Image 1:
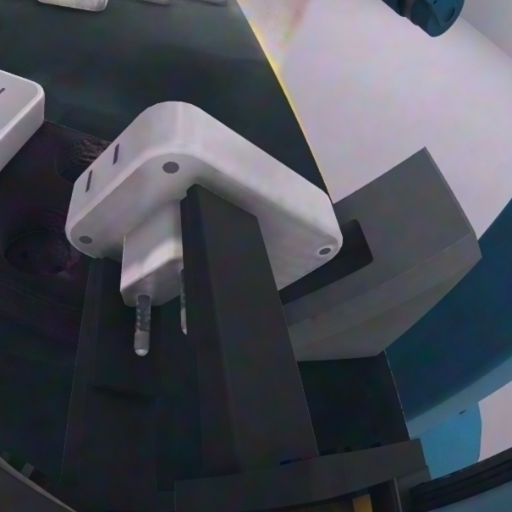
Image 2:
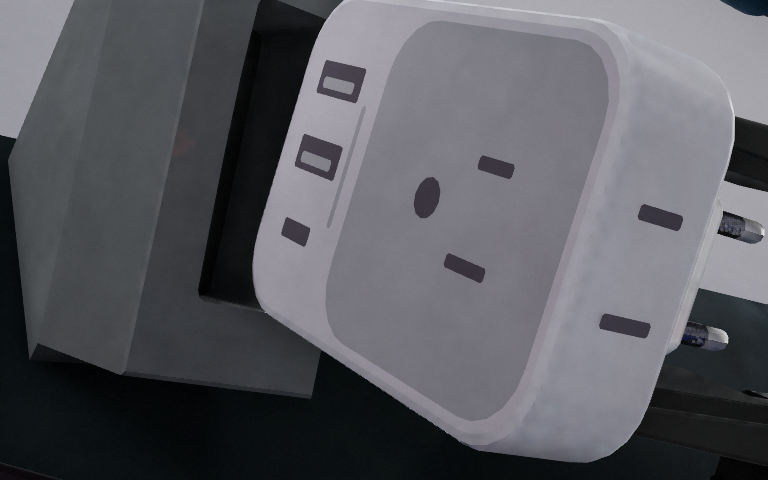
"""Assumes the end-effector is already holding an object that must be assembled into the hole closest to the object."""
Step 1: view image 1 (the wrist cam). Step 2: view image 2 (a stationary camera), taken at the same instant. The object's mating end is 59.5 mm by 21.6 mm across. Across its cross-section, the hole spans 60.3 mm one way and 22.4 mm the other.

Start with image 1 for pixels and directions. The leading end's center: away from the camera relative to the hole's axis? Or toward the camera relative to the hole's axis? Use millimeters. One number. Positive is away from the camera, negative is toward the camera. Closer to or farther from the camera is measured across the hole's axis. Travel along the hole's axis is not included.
-1.8
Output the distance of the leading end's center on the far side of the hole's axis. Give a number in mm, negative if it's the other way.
-1.8
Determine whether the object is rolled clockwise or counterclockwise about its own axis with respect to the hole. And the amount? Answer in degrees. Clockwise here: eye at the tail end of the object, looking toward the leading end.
0°
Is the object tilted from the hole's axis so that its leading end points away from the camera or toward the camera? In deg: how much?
toward, 11°
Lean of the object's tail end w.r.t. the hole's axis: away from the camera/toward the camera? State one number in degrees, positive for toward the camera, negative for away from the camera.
-11
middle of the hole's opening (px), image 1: (302, 270)
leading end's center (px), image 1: (288, 262)
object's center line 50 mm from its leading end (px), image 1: (192, 216)
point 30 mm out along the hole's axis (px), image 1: (267, 250)
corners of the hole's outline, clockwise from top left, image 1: (239, 276), (356, 216), (374, 261), (247, 319)
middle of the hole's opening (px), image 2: (273, 158)
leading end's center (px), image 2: (327, 156)
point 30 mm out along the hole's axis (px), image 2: (368, 164)
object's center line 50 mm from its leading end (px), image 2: (482, 213)
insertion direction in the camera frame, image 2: [-0.63, -0.09, 0.77]
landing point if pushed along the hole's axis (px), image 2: (279, 153)
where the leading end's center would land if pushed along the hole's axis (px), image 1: (305, 272)
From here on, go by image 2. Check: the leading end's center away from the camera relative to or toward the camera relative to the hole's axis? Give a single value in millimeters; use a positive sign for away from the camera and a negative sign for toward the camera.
1.5
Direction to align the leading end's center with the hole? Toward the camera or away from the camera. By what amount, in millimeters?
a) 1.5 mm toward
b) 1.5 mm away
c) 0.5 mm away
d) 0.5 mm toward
a
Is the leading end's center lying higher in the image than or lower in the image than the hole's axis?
higher
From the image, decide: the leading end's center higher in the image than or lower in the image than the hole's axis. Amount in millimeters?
higher, 1.2 mm
